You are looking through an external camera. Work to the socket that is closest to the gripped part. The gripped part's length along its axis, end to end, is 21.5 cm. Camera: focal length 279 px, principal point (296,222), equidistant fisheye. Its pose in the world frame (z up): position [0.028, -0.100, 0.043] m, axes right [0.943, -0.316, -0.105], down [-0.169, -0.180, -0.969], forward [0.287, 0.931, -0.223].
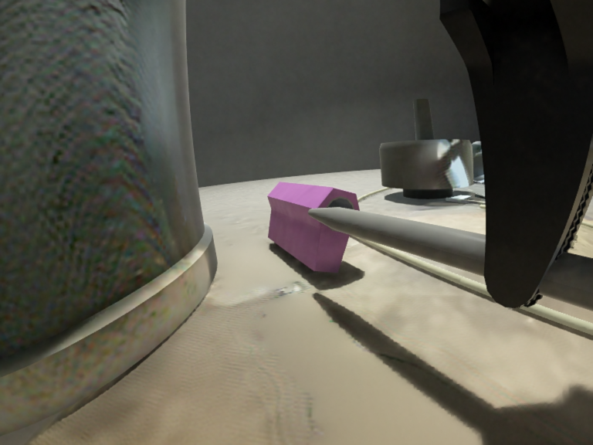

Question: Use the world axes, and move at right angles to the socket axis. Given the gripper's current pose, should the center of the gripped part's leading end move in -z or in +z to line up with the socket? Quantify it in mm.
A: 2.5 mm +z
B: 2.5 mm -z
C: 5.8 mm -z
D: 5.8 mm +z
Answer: B
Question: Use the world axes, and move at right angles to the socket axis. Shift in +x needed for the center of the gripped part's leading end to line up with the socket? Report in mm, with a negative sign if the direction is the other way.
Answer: 10.3
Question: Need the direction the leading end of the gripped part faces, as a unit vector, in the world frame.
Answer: [-0.11, 0.99, -0.02]
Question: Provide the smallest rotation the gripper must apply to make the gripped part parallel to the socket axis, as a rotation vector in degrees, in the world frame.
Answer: [1, 0, -2]
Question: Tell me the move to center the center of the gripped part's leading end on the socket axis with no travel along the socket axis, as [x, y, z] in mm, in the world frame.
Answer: [10.3, 0.8, -2.5]
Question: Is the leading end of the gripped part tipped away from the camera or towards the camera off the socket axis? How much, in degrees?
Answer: Towards, 1 degree
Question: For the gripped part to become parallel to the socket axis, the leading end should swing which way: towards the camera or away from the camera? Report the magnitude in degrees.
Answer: Away, 1 degree
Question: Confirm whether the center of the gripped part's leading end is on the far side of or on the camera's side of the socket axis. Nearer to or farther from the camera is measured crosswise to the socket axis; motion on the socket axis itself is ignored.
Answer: Camera's side
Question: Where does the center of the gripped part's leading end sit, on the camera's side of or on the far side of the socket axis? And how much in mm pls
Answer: Camera's side, 10.4 mm
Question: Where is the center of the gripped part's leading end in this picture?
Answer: (311,212)
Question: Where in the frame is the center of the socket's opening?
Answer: (340,214)
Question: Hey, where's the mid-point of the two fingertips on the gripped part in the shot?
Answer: (500,321)
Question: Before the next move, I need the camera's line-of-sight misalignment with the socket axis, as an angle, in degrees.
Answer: 33 degrees
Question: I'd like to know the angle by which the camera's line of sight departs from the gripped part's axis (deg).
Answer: 28 degrees
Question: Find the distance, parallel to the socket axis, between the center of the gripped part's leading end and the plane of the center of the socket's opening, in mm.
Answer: 0.9 mm
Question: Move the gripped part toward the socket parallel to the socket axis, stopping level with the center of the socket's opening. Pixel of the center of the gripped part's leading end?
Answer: (310,212)
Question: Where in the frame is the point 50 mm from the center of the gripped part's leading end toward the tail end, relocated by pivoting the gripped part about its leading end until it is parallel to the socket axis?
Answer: (454,258)
